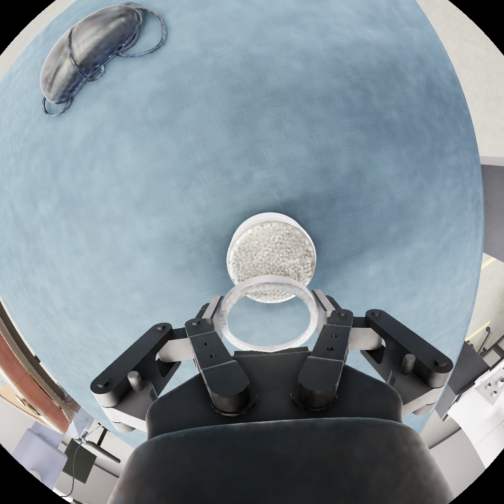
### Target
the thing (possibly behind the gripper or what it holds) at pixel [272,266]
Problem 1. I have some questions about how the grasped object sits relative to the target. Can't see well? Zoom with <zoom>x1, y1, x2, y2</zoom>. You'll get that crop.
<zoom>120, 180, 340, 400</zoom>
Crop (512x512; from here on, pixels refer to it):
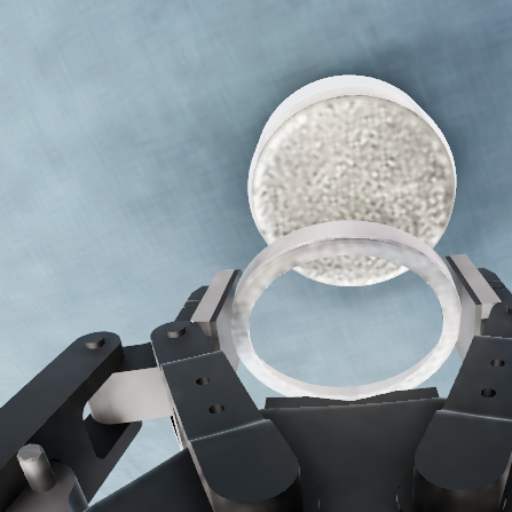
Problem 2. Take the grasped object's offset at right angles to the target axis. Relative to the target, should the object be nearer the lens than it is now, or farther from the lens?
Nearer
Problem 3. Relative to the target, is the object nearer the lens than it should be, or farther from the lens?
Farther
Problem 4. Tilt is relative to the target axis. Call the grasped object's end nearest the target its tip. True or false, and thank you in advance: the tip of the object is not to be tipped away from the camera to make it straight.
False
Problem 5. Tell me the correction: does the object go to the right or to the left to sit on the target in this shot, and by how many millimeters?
To the right, 6.8 millimeters
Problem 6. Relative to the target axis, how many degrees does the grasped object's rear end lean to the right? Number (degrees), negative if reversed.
-1.3
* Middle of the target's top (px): [355, 199]
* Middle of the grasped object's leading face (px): [345, 316]
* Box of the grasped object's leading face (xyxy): [233, 220, 455, 389]
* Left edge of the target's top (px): [252, 213]
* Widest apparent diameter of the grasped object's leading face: 223 px
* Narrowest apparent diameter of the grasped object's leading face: 168 px
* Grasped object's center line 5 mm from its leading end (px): [346, 328]
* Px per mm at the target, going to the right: 3.7
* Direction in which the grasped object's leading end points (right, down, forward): [0.02, -0.41, 0.91]
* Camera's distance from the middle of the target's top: 13.8 cm
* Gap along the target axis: 9.5 mm
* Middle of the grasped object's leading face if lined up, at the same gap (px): [358, 214]
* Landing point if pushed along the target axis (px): [343, 297]
